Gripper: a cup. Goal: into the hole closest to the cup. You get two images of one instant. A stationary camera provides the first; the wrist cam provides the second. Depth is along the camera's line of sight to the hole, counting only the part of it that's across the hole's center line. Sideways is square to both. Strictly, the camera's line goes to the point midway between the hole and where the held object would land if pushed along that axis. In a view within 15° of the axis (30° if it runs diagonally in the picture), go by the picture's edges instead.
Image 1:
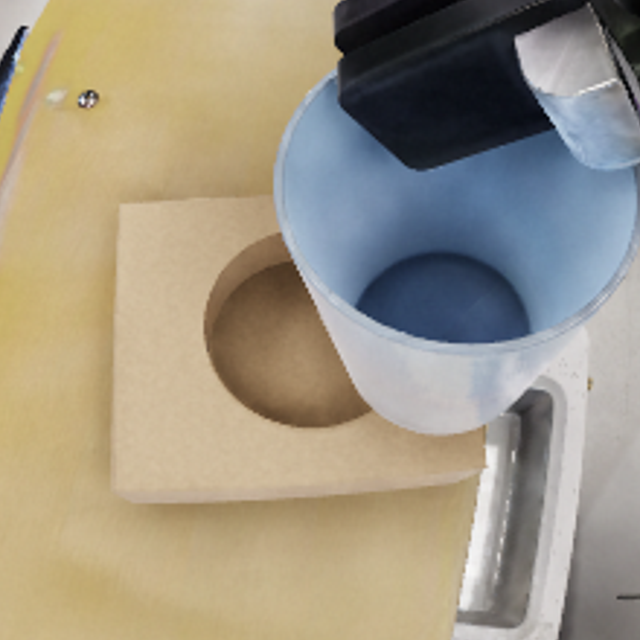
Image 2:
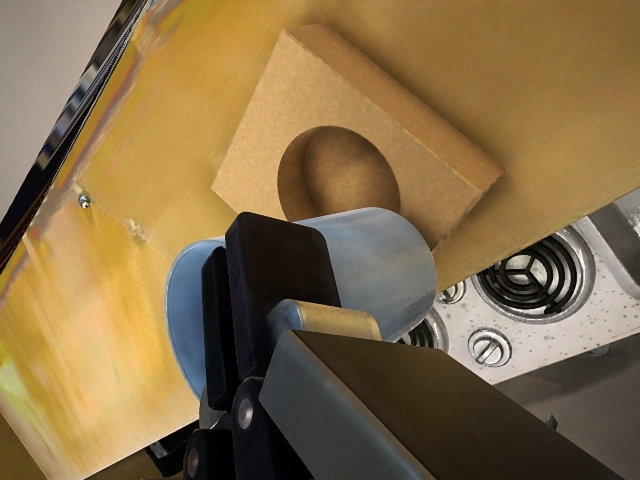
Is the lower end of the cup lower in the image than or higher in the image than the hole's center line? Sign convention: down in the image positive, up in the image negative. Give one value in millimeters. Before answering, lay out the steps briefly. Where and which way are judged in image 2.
Leading end at (380, 270), hole at (335, 196)
Gap along the axis ≈ 4.0 mm
Pushed straight in, it lands at (385, 265)
Its miss has a component of 85.8 px down in the image
Scale that way ≈ 3.06 px/mm
Offset = 85.8 / 3.06 = 28.0 mm
Final answer: 28.0
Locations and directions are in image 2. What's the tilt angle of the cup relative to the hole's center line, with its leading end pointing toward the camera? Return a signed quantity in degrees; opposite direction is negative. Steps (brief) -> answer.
Leading end at (380, 270)
20 mm back along its center line: (342, 287)
If it were straight, that would be at (350, 297)
The difference has a component of 1.6 px away from the camera
At about 2.59 px/mm, that's 1.6 / 2.59 = 0.6 mm
Its tail end leans asin(0.6 / 20) = 2° that way, so its leading end points toward the camera
Final answer: 2
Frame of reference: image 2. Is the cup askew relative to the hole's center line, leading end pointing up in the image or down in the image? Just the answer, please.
Down
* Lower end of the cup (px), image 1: (440, 339)
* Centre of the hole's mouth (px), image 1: (310, 323)
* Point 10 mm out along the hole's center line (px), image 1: (313, 305)
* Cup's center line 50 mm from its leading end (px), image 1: (455, 225)
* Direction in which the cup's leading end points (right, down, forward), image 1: [0.24, 0.43, 0.87]
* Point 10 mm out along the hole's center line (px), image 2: (319, 205)
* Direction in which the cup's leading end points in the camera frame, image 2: [0.65, -0.21, 0.73]
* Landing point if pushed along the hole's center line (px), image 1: (435, 345)
